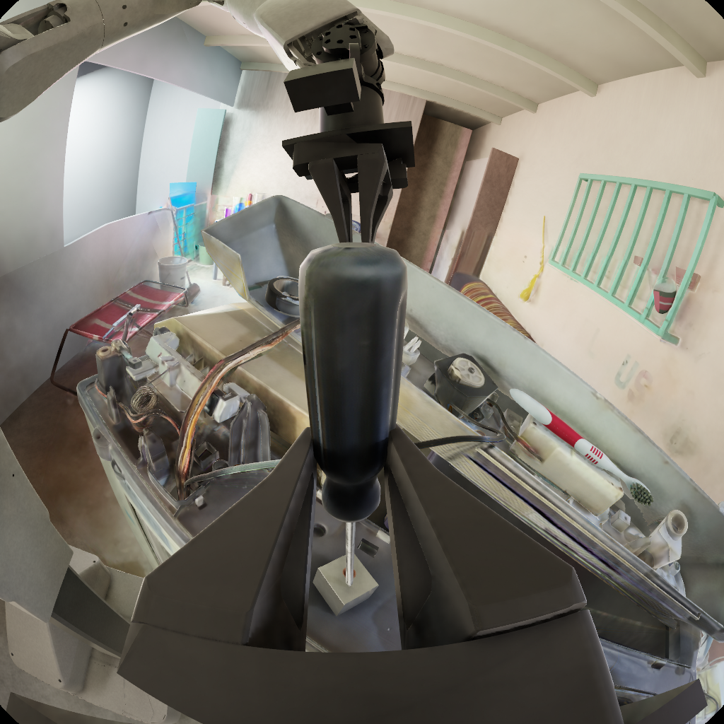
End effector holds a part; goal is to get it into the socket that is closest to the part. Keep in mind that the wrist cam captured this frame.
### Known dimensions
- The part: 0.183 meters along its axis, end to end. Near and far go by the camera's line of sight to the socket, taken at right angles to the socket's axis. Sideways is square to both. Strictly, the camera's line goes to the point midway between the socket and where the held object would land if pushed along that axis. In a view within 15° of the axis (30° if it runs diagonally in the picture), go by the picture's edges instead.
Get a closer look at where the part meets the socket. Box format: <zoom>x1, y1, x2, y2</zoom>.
<zoom>300, 540, 400, 640</zoom>
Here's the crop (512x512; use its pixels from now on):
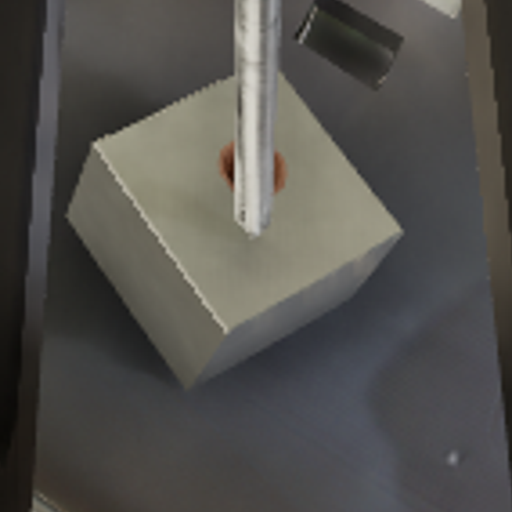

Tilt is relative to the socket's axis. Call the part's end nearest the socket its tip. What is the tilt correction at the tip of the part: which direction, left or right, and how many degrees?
Left, 11.5°

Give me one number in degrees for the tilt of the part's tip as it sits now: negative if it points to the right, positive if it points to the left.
-11.5°

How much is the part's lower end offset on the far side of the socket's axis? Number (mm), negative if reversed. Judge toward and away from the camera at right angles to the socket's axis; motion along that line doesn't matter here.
-8.2

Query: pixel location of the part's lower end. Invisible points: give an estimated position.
(253, 234)

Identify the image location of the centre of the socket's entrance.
(252, 168)

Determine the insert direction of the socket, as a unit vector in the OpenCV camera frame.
[-0.24, 0.83, 0.50]

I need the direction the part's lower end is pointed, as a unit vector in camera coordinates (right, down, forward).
[-0.02, 0.86, 0.50]

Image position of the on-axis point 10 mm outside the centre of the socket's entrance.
(271, 135)

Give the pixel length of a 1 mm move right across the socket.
8.5

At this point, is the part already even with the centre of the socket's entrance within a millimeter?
Yes

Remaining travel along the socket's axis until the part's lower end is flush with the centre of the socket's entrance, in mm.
0.7 mm

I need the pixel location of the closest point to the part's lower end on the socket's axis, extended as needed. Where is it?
(254, 165)

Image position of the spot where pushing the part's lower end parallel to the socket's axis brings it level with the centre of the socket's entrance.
(251, 236)
